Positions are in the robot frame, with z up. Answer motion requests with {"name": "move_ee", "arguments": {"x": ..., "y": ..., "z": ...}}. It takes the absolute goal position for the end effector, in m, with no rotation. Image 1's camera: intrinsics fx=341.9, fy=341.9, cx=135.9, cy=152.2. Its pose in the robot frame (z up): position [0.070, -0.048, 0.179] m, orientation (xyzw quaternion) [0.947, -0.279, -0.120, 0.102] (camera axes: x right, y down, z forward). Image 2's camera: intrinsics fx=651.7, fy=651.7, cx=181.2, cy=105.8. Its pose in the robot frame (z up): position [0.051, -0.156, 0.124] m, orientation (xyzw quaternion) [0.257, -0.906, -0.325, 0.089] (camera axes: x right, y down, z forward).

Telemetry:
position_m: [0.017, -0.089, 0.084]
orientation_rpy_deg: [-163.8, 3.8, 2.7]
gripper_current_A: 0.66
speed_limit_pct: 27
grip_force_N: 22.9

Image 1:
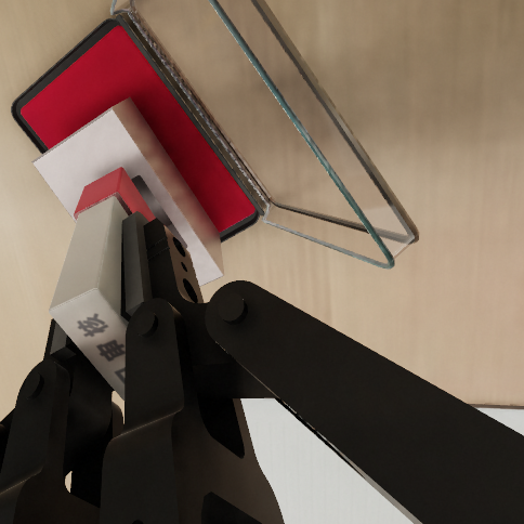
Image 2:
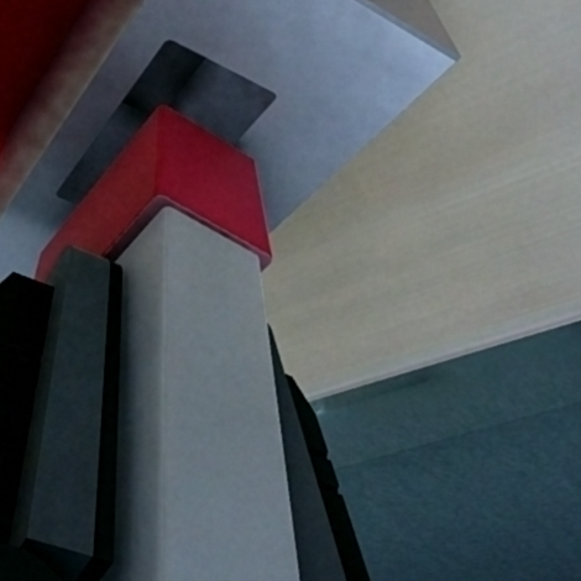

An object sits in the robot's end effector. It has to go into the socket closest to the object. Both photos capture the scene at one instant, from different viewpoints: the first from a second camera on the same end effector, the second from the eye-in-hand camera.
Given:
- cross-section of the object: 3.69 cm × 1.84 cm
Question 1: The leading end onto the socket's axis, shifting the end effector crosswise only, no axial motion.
{"name": "move_ee", "arguments": {"x": 0.020, "y": -0.098, "z": 0.084}}

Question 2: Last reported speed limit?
27%
